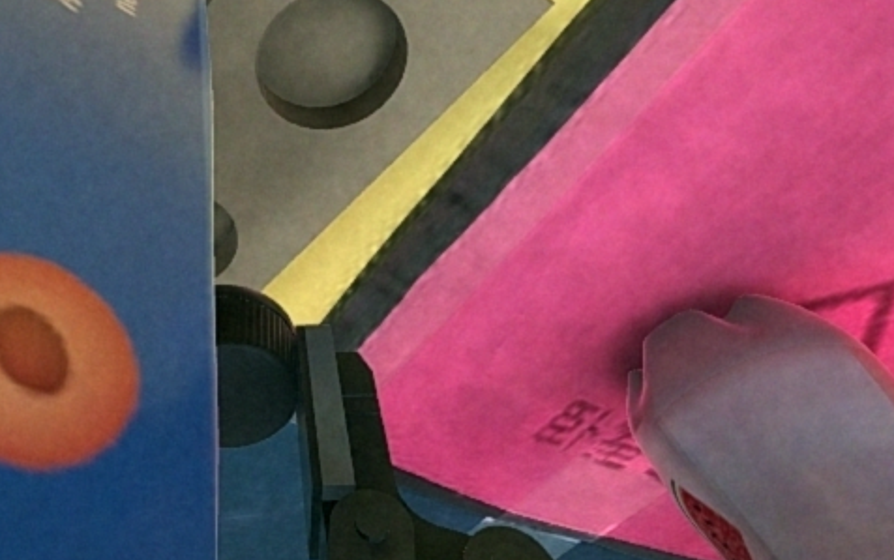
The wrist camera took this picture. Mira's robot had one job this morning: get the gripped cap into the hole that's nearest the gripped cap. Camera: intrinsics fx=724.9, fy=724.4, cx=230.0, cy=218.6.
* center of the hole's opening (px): [173, 242]
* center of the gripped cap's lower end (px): [224, 339]
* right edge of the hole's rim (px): [238, 240]
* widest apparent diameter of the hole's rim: 131 px
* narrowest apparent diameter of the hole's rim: 101 px
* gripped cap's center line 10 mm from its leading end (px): [223, 373]
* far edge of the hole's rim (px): [175, 290]
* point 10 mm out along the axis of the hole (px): [172, 268]
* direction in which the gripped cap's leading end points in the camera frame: [0.02, -0.53, 0.85]

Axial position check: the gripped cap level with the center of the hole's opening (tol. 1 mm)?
no
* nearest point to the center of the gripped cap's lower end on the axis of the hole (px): [171, 341]
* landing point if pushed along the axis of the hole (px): [218, 241]
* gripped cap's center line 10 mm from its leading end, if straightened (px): [227, 376]

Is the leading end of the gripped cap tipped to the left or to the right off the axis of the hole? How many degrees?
right, 4.2°

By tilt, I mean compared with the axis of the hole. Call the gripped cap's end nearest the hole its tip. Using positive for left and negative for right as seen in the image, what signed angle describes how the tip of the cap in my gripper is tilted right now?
-4.2°

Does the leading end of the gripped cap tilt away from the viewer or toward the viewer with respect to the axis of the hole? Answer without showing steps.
away

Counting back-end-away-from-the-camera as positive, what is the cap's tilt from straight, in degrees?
-5.5 degrees
